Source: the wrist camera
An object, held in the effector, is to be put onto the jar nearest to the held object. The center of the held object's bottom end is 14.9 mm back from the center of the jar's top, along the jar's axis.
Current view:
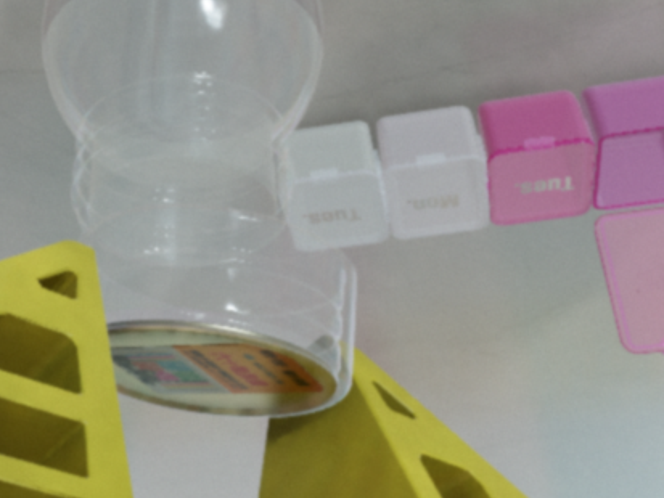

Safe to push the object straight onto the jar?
Not yet. Swing the object's rear end 8.0 deg right and 5.9 deg closer to the camera, pivoting on its leading end. Shift the object 4.8 mm left and 11.5 mm farther from the camera. Then slide it straight on.
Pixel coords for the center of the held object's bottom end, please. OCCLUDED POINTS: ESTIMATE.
(216, 266)
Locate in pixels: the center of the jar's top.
(182, 216)
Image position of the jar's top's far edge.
(184, 268)
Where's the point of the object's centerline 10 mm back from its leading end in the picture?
(207, 337)
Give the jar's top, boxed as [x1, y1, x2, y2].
[75, 156, 289, 268]
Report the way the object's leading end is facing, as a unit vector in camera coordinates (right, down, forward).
[0.12, -0.80, 0.59]
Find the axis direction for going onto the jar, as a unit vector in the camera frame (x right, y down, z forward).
[-0.02, -0.74, 0.67]
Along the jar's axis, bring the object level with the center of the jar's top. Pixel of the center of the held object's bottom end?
(214, 175)
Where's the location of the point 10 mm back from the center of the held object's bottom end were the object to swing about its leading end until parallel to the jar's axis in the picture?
(217, 335)
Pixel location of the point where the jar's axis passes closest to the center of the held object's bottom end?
(182, 305)
